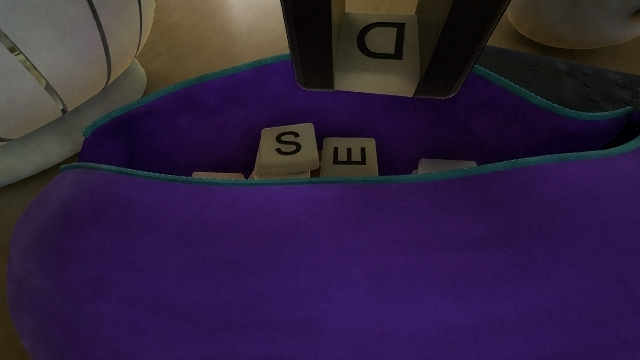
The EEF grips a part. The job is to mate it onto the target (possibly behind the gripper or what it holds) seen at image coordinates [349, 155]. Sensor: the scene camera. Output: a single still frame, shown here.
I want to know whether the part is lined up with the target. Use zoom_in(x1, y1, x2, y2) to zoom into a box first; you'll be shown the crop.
zoom_in(230, 0, 490, 260)
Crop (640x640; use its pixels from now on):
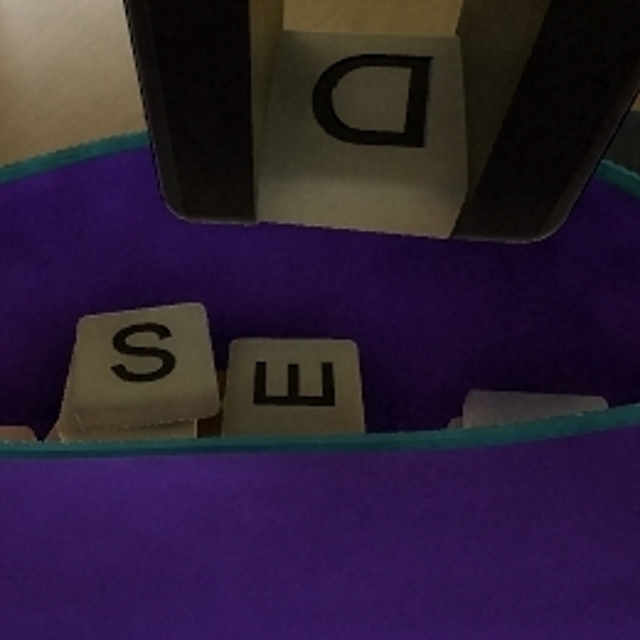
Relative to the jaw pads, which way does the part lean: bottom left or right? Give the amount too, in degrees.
0 degrees
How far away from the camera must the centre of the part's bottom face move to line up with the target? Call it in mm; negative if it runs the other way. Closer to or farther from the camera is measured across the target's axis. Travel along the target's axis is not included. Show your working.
Bottom at [359, 152], target at [293, 383]
Gap along the axis ≈ 34.0 mm
Pushed straight on, it lands at [324, 404]
Its miss has a component of 18.4 px toward the camera
Scale that way ≈ 5.59 px/mm
Offset = 18.4 / 5.59 = 3.3 mm
Answer: 3.3
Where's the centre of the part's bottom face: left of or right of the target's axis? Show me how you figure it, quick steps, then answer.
Bottom at [359, 152], target at [293, 383]
Gap along the axis ≈ 34.0 mm
Pushed straight on, it lands at [324, 404]
Its miss has a component of 32.9 px right
Scale that way ≈ 7.42 px/mm
Offset = 32.9 / 7.42 = 4.4 mm
Answer: right
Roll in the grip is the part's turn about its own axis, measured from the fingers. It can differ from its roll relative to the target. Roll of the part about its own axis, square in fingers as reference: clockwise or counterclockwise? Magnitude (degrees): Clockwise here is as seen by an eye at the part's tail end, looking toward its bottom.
clockwise, 4 degrees
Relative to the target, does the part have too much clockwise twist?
Yes.
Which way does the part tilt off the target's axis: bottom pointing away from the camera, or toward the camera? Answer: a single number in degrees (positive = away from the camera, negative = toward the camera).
10
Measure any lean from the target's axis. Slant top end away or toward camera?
away
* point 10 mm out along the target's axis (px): [297, 329]
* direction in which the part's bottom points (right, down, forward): [0.08, 0.43, 0.90]
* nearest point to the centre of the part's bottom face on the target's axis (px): [310, 131]
